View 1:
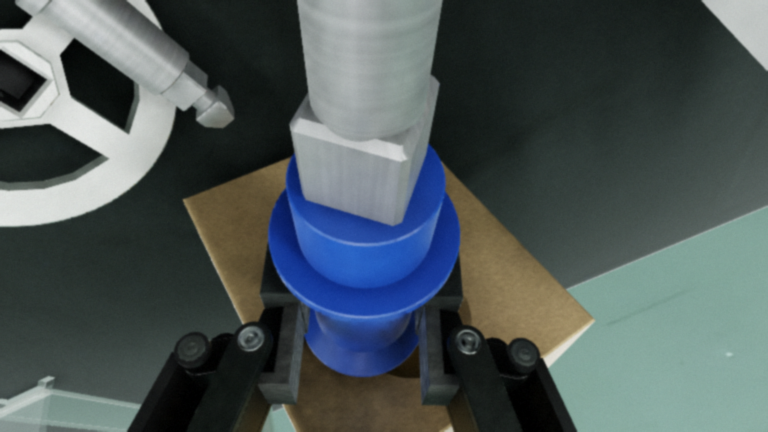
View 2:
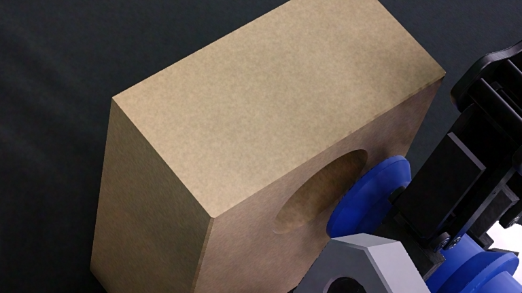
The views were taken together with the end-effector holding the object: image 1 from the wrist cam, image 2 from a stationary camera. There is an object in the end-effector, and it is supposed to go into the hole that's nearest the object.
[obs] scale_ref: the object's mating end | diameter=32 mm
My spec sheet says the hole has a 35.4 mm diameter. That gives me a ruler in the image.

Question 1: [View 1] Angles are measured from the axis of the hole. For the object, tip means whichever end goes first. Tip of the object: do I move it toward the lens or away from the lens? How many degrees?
Toward the lens, 5.2°

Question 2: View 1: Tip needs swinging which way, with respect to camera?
Toward the camera.

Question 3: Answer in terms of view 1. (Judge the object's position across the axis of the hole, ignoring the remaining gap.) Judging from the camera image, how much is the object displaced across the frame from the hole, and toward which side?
12.1 mm toward the left

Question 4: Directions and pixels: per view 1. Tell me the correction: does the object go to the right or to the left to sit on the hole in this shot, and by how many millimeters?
To the right, 12.1 millimeters

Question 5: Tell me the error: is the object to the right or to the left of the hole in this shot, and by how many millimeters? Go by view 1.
To the left, 12.1 millimeters

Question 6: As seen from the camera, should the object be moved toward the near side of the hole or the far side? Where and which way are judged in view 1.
far

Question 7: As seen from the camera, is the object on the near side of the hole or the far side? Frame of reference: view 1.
near
